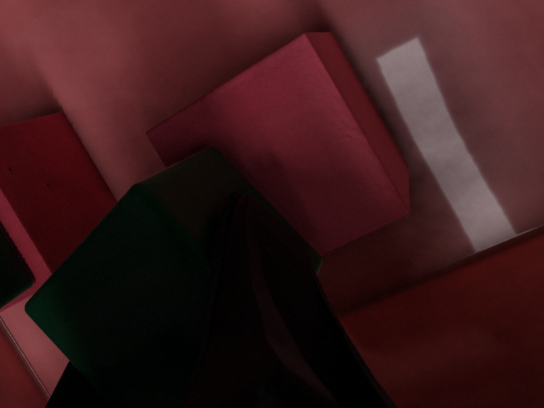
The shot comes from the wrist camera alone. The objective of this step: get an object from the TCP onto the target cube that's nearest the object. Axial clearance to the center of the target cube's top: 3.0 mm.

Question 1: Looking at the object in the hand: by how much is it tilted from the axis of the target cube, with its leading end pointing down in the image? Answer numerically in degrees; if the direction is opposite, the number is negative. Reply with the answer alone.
0.7
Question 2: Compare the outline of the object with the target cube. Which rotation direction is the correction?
Clockwise
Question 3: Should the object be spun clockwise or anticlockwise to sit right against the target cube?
clockwise
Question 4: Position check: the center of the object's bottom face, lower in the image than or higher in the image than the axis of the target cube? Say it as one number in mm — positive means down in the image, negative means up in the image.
25
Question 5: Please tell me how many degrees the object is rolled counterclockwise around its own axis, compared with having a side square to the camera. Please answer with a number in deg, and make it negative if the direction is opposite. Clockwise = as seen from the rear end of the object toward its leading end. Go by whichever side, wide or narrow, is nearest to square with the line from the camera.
-1.5
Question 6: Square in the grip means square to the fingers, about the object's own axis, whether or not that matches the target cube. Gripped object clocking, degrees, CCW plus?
+6.3°
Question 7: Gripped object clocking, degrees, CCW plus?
+6.3°
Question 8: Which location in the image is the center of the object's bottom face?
[217, 249]
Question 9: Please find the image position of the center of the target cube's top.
[270, 171]
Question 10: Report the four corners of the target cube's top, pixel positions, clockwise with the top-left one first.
[142, 131], [305, 30], [411, 215], [239, 295]
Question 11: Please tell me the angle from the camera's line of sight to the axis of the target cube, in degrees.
19.6°
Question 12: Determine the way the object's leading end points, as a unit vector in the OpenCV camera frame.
[0.28, -0.19, 0.94]
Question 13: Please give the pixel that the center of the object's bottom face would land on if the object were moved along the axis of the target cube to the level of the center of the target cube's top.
[220, 246]
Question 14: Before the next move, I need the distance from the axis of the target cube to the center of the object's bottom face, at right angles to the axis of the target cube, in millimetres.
30 mm
